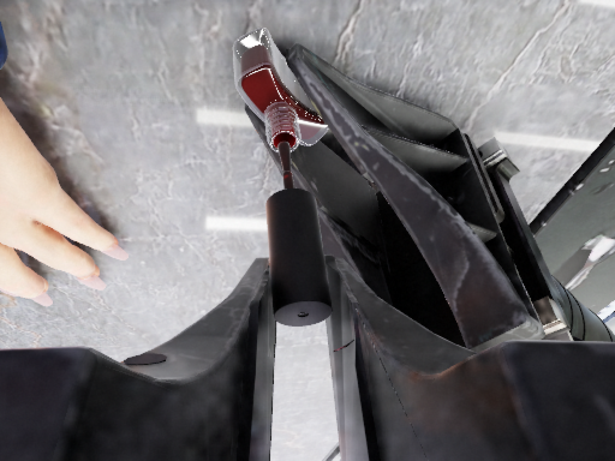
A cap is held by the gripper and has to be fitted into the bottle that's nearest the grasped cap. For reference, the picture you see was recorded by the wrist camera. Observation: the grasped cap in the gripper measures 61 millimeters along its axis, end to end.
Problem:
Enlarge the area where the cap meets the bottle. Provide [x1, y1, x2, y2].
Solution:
[220, 70, 350, 200]
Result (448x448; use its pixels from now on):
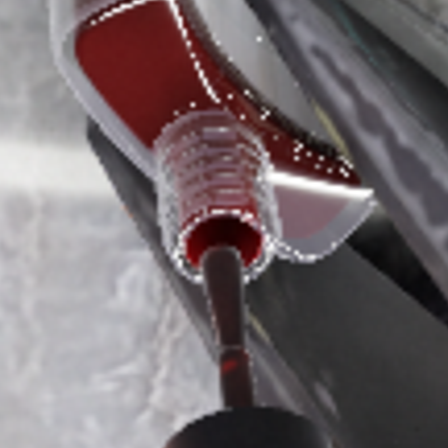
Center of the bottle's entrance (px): (223, 245)
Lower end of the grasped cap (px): (220, 255)
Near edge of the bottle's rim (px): (220, 217)
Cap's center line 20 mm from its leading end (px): (238, 417)
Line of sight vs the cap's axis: 45.0°
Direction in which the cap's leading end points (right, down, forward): [-0.11, -0.81, 0.57]
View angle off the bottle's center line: 41.4°
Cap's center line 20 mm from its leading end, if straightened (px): (237, 408)
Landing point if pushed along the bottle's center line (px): (215, 208)
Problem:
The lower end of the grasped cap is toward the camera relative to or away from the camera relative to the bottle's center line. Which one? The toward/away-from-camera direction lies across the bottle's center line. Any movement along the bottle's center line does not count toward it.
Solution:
Toward
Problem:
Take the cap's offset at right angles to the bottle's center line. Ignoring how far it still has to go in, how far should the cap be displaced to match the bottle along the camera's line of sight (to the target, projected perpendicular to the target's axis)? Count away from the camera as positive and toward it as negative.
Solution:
+4.8 mm
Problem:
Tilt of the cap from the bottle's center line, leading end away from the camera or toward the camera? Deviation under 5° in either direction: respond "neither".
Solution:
neither
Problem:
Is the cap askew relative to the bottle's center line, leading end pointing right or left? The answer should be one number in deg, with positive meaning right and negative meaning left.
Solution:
-0.1
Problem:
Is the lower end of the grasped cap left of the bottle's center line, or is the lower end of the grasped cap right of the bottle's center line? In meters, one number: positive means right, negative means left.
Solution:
-0.0003
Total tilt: 3.3°
